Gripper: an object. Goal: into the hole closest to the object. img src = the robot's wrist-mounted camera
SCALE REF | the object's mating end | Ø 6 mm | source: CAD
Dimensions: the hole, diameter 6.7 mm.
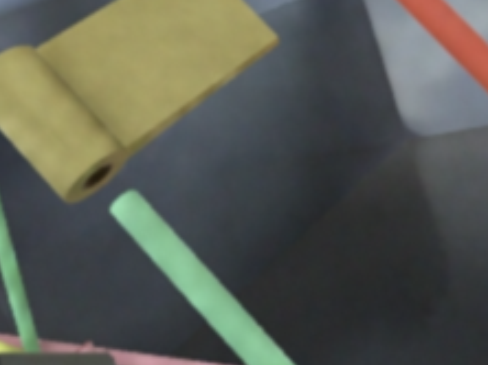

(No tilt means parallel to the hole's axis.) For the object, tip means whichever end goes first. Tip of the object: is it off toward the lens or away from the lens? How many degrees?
Away from the lens, 8°
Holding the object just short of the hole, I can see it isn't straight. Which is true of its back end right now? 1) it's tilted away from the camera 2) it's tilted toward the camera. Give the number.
2
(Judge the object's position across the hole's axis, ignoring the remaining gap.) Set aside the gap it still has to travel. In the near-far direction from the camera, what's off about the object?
It's too near the camera.
